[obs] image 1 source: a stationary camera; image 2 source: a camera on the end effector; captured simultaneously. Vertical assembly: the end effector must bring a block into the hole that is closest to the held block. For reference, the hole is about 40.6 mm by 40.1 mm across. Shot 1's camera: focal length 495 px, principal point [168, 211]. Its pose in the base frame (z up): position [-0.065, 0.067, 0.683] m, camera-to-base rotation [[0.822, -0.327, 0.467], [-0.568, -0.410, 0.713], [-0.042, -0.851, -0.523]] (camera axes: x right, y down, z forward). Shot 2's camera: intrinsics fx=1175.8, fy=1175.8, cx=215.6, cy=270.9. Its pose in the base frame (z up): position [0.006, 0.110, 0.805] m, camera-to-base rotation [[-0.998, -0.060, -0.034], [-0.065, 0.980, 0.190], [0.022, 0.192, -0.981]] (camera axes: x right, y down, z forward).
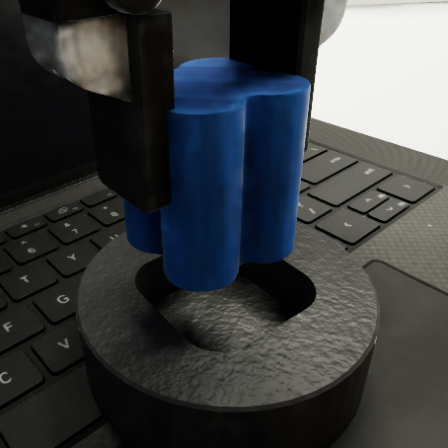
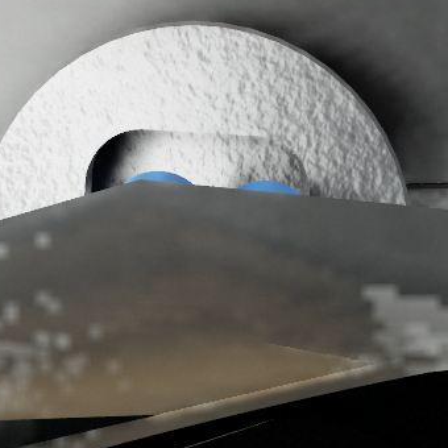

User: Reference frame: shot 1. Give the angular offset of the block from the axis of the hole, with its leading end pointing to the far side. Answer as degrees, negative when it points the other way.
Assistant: -1
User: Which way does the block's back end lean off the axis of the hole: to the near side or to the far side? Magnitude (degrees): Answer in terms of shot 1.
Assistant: 1° to the far side
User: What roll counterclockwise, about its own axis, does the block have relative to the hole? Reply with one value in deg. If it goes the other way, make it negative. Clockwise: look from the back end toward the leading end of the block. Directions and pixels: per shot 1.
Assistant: -2
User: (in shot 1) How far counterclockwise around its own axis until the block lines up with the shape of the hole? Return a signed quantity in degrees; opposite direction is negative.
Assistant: +2
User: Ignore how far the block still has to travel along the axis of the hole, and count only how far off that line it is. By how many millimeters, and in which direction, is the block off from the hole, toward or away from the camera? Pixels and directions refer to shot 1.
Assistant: 1.3 mm away from the camera
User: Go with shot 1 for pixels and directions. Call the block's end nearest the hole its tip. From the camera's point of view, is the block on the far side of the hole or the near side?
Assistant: The far side
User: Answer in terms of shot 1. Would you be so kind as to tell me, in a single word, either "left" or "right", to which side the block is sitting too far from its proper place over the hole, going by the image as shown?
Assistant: left
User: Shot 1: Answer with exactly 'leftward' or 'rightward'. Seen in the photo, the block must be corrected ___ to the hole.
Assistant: rightward
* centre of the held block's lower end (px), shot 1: [208, 239]
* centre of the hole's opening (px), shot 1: [222, 282]
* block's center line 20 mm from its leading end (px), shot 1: [208, 169]
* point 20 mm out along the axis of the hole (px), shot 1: [224, 220]
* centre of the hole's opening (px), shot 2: [193, 245]
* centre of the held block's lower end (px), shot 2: [206, 280]
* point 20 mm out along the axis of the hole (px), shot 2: [194, 266]
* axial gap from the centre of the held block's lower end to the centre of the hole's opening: 13.3 mm
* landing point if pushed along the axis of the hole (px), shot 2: [205, 265]
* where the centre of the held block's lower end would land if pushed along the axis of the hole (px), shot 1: [208, 279]
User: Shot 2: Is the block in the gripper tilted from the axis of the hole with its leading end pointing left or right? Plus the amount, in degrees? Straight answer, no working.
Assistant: 1° right
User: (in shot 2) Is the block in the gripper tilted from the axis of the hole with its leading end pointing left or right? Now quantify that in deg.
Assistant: 1° right
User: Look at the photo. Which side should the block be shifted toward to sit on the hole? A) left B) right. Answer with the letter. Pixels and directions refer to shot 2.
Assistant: A
